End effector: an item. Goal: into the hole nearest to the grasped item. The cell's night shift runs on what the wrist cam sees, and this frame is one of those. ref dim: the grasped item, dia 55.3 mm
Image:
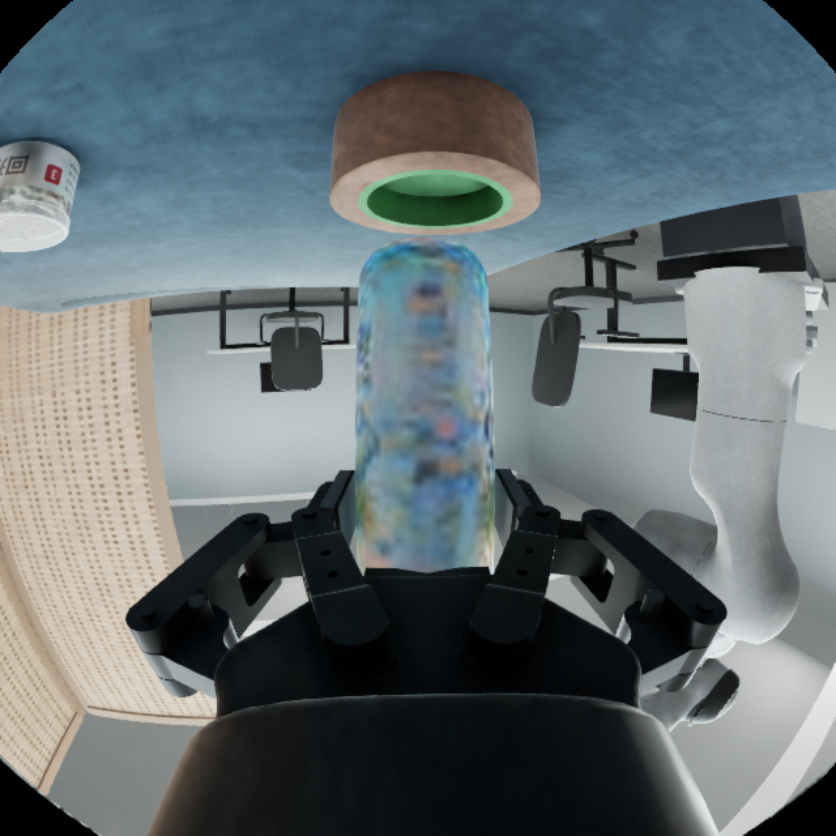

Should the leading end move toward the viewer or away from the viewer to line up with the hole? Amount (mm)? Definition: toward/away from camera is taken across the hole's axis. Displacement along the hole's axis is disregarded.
toward, 1.7 mm

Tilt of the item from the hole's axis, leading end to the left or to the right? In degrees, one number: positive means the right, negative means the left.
-1

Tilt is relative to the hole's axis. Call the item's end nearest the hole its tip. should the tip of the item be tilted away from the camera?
no

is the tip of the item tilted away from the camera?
yes

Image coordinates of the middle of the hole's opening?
(435, 204)

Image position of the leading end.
(422, 266)

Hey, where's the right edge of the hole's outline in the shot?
(502, 206)

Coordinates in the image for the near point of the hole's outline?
(436, 174)

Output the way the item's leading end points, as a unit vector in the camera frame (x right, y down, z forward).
[-0.01, -1.00, 0.09]

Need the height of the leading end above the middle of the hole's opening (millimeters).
30.0 mm

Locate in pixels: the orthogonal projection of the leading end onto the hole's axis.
(435, 265)

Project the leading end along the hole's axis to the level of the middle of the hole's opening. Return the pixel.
(422, 205)
